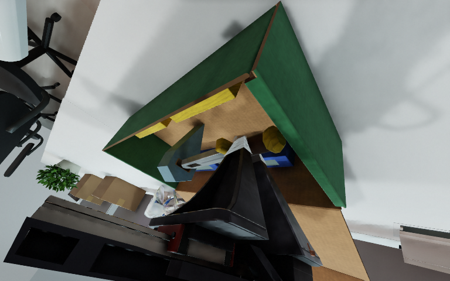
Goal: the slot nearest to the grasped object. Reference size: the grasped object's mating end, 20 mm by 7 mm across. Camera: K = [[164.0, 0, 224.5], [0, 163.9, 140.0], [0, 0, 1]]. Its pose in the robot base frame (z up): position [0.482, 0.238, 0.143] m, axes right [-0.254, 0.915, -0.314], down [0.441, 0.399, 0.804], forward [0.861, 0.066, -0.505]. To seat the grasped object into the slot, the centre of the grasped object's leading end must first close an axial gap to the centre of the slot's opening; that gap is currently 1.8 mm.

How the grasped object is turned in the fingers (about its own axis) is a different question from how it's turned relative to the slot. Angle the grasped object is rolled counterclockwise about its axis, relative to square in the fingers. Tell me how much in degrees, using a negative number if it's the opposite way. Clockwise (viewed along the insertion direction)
14.3
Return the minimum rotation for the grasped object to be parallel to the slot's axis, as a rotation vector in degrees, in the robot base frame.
[2, 3, -5]
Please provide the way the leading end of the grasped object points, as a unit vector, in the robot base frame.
[0.88, -0.47, 0.06]
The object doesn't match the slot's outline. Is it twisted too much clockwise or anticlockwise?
anticlockwise
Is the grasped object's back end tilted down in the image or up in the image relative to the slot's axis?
up
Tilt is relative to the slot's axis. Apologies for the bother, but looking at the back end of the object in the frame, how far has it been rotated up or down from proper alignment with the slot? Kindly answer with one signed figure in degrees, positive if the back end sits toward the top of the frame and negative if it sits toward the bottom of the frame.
+5.7°
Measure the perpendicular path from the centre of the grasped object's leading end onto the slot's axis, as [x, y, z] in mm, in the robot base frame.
[0.2, 0.3, -0.2]
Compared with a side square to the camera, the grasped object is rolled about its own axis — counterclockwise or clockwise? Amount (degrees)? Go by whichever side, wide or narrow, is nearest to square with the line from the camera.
29.1° clockwise
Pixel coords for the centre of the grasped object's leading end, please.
(184, 165)
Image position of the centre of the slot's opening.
(183, 165)
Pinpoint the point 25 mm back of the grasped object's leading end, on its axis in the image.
(194, 162)
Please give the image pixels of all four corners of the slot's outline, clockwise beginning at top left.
(179, 158), (191, 166), (188, 172), (176, 164)
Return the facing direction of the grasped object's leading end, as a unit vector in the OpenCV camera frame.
[-0.67, 0.25, 0.69]
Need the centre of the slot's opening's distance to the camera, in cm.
22.5 cm
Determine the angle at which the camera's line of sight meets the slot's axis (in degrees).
31.5
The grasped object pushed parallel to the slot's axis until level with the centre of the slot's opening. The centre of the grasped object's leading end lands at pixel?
(183, 165)
